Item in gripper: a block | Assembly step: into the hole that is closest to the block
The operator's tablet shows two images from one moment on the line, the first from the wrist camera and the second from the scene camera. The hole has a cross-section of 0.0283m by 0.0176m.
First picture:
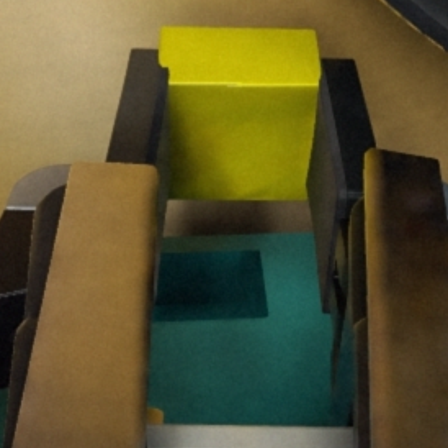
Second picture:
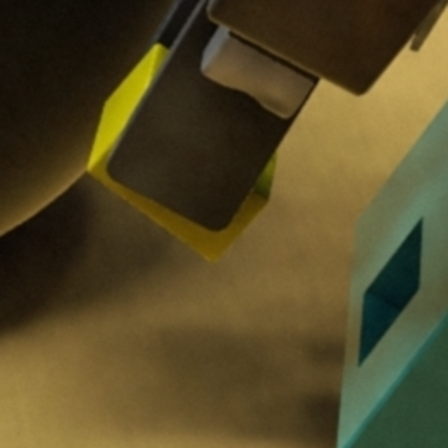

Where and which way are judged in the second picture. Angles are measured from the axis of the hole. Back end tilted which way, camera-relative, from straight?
Toward the camera.
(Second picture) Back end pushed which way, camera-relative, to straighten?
Away from the camera.
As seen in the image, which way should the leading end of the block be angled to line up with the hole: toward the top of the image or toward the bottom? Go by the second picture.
top
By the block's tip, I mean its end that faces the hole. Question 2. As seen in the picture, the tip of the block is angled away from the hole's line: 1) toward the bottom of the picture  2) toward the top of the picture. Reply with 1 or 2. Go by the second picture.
1
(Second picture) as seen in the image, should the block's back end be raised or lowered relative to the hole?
it should be lowered.
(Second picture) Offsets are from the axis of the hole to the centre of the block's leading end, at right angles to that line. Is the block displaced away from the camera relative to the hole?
Yes
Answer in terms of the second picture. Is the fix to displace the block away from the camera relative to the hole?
No
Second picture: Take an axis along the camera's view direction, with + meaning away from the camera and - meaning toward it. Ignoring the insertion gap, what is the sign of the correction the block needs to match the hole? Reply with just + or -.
-
